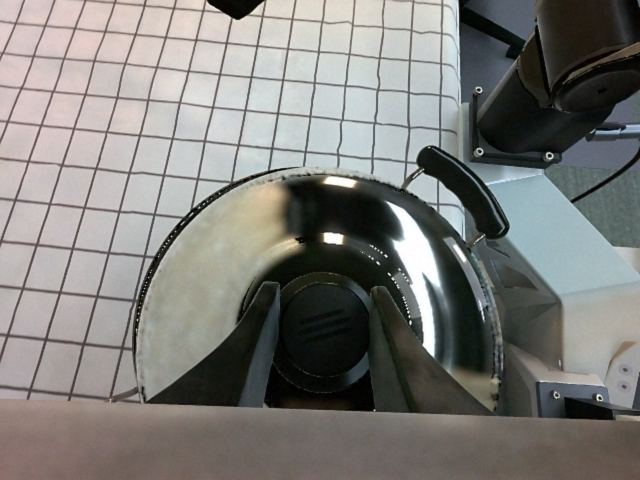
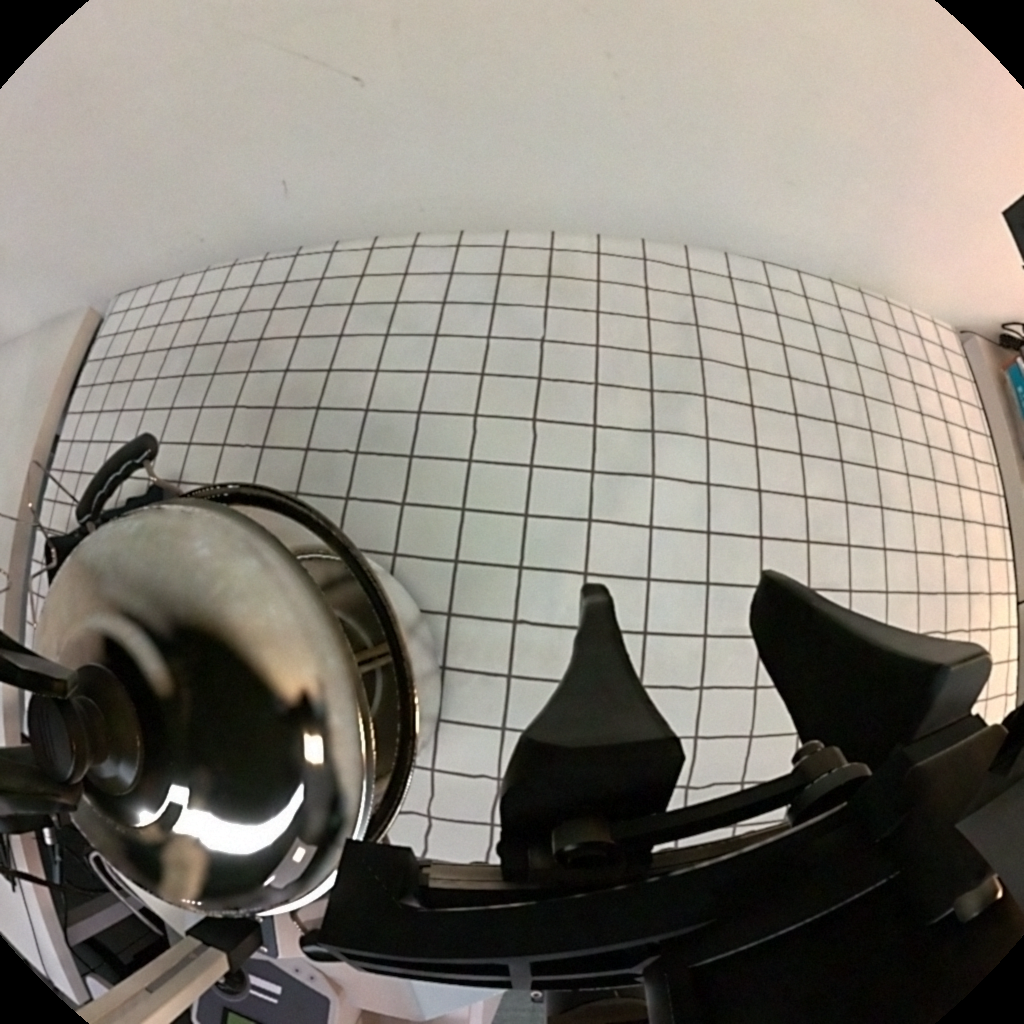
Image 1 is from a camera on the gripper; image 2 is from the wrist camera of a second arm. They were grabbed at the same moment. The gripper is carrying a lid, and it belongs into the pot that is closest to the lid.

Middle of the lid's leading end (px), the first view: (320, 331)
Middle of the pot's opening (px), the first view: (302, 319)
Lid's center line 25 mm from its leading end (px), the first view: (321, 329)
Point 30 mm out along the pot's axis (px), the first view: (300, 317)
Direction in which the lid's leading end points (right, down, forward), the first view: [-0.02, 0.28, 0.96]
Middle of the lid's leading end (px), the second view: (171, 717)
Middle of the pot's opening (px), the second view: (212, 692)
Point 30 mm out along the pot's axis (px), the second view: (175, 696)
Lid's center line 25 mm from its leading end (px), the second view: (137, 723)
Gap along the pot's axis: 25.3 mm
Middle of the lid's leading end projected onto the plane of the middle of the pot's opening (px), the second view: (202, 711)
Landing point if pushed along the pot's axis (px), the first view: (320, 331)
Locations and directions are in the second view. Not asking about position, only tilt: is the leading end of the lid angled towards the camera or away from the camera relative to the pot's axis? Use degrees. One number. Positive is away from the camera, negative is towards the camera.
1
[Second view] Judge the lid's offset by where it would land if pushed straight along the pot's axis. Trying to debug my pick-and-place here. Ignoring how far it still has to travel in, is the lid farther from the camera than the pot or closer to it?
Farther
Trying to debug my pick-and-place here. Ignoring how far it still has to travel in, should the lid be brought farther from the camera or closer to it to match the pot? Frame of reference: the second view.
Closer
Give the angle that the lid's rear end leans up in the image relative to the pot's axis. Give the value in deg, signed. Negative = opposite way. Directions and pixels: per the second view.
-1
